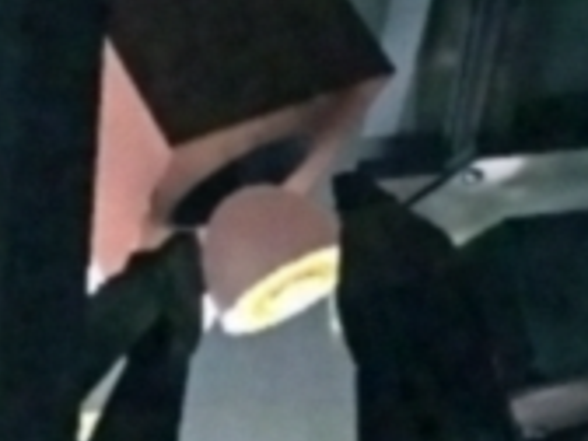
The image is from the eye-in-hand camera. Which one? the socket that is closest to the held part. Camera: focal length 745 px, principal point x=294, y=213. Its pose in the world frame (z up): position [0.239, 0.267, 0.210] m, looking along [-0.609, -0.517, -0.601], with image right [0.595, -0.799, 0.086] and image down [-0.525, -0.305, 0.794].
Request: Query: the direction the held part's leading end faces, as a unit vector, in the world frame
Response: [-0.10, 0.44, -0.89]
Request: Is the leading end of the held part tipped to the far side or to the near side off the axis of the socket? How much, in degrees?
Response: 9° to the far side
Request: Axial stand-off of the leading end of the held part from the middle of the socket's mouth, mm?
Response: 0.8 mm
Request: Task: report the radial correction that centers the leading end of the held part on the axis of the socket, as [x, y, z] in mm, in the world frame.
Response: [4.6, 1.1, 0.7]
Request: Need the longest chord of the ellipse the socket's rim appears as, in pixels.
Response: 156
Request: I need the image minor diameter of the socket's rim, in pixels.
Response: 47
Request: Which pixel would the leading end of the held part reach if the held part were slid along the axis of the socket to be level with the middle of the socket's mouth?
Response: x=235, y=194
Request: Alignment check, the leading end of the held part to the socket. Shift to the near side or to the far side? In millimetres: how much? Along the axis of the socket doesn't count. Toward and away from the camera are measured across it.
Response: Unclear from this view: probably between 11.0 mm to the near side and 2.0 mm to the far side. I'd look again from closer, or from another side.
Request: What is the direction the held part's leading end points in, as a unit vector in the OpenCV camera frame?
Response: [-0.48, -0.79, 0.37]
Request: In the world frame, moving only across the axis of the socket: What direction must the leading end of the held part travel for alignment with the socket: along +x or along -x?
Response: +x
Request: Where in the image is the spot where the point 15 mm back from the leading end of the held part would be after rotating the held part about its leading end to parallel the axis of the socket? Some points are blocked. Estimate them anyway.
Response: x=266, y=246
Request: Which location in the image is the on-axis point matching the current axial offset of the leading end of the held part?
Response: x=243, y=188
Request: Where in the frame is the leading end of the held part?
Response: x=237, y=197
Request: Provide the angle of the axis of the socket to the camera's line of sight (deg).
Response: 73
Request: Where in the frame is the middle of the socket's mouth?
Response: x=241, y=185
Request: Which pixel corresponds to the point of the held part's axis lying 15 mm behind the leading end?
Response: x=264, y=244
